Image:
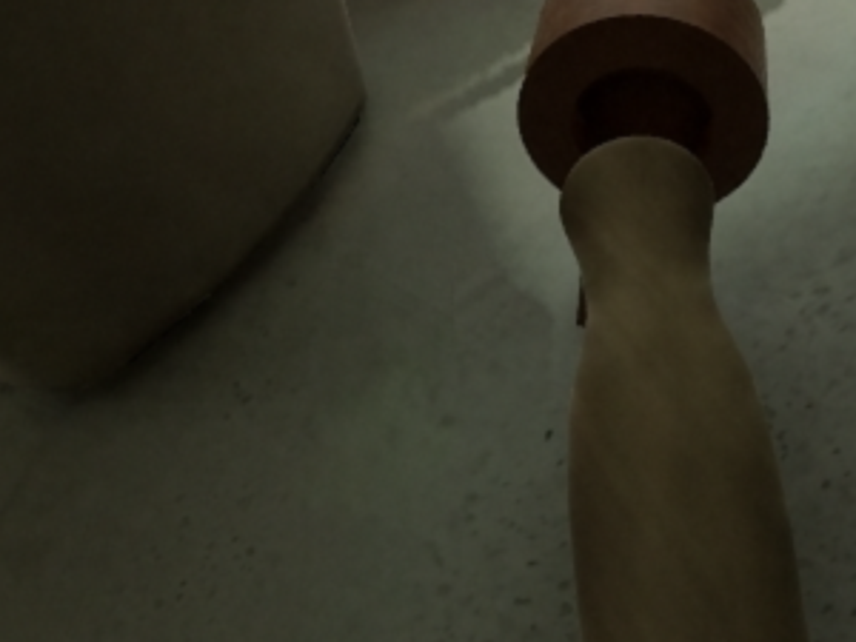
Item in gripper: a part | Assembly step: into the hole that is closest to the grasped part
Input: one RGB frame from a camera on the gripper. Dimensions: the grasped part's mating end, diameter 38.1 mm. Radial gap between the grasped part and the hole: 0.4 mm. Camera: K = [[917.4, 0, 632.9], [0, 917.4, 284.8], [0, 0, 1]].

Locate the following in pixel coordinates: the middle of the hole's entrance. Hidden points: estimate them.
(642, 128)
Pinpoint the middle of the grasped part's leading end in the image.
(635, 189)
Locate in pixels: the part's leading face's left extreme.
(565, 188)
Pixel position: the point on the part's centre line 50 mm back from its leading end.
(654, 340)
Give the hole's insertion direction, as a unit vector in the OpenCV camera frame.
[0.07, -0.73, 0.68]
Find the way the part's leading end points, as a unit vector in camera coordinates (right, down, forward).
[-0.08, -0.71, 0.70]
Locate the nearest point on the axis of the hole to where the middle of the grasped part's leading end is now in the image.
(634, 196)
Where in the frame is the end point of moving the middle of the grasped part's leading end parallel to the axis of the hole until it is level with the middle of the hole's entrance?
(642, 121)
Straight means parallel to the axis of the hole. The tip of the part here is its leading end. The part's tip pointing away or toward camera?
away
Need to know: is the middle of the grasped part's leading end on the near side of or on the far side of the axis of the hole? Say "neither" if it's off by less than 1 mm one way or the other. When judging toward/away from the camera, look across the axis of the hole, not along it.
Near side
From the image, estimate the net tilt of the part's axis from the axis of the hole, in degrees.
9°
